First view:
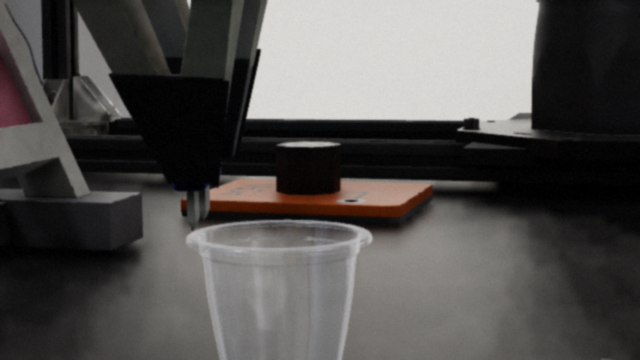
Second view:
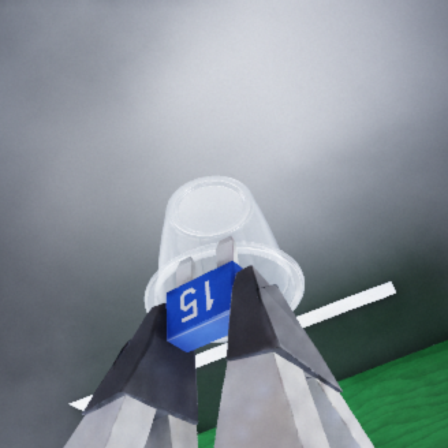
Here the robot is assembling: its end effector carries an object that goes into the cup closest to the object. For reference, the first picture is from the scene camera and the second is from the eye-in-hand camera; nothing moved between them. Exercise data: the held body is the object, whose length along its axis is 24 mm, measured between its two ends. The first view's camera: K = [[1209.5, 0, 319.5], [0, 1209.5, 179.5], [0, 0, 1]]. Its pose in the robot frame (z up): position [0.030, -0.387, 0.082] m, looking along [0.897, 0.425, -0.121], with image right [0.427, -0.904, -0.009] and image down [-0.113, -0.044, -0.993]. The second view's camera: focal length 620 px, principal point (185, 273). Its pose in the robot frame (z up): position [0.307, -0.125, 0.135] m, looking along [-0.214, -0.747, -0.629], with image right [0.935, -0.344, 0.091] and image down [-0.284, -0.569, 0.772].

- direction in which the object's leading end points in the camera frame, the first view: [0.02, 0.98, 0.19]
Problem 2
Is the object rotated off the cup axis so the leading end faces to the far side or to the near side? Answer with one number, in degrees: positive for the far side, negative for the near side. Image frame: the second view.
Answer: -2
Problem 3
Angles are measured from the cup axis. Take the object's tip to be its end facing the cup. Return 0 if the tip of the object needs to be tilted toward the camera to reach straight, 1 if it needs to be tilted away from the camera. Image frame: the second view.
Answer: 1
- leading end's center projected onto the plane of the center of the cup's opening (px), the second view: (204, 246)
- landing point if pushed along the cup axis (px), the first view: (199, 226)
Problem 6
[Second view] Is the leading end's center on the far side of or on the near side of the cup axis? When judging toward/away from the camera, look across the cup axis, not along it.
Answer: near side
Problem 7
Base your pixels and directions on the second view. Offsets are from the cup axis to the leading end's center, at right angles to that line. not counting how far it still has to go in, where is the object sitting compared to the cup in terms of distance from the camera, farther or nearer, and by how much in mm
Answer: nearer, 22.8 mm
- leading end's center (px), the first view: (199, 223)
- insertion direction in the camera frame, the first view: [0.01, 0.99, 0.12]
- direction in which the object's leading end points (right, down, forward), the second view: [-0.03, -0.80, 0.60]
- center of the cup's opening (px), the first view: (279, 233)
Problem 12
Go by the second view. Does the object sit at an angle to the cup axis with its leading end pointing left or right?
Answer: right
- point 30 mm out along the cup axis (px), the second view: (241, 399)
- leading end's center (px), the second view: (204, 248)
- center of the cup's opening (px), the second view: (225, 299)
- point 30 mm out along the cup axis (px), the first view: (277, 105)
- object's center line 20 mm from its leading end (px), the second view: (209, 318)
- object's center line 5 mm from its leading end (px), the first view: (198, 203)
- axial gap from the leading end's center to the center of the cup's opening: 0.6 mm
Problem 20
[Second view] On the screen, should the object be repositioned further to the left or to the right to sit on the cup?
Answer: It should be repositioned further to the right.
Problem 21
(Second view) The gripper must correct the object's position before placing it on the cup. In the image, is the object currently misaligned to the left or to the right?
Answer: To the left
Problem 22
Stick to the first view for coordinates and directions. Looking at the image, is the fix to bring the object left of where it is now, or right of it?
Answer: The fix is to bring it right.
